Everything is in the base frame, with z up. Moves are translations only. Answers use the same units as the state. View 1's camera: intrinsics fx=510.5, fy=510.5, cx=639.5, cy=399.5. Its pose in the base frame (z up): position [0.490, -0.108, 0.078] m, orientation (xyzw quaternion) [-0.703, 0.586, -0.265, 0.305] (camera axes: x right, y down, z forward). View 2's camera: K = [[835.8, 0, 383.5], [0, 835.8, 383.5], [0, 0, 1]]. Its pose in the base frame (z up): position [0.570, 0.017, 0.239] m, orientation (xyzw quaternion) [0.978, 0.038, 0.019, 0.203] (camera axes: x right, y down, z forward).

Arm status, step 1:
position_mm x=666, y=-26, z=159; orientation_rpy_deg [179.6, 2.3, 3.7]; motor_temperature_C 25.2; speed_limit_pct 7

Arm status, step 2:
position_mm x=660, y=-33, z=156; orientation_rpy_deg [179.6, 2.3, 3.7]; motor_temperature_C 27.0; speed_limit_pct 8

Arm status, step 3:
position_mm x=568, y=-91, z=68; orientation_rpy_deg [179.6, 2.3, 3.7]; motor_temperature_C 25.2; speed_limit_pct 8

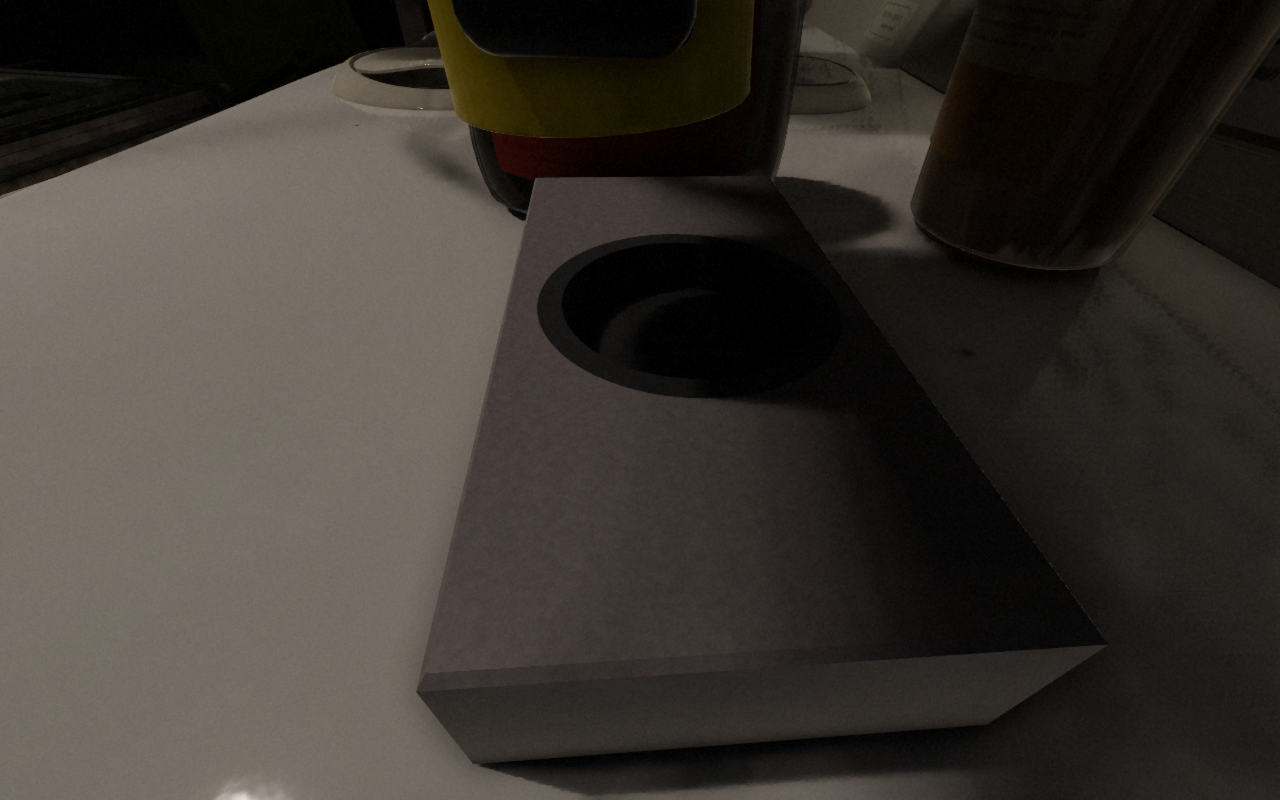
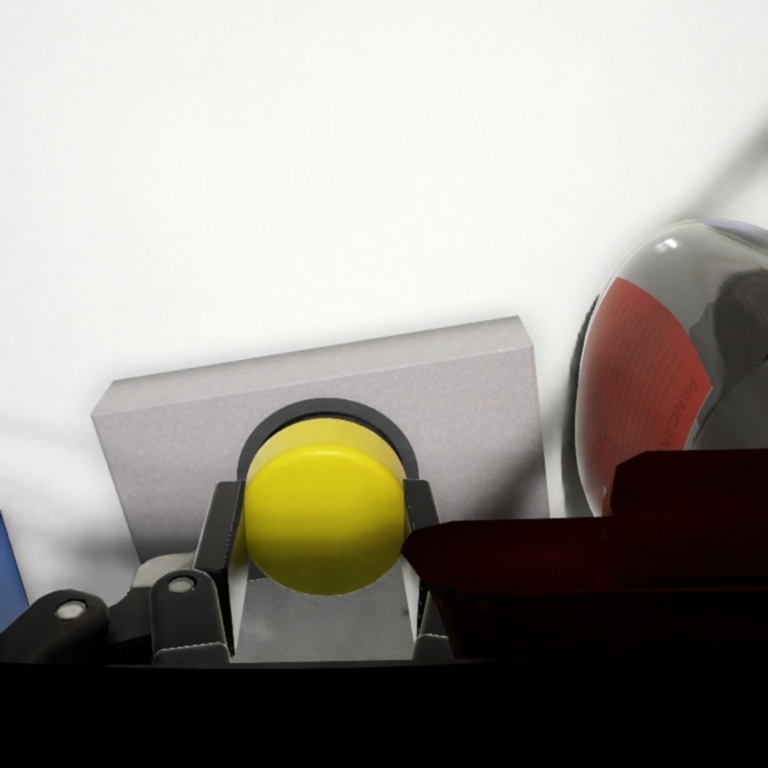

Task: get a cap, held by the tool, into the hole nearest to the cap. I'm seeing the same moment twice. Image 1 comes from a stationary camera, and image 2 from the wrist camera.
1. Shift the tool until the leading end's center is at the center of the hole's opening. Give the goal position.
x=568, y=-105, z=38
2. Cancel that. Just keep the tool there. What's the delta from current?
x=0, y=0, z=0
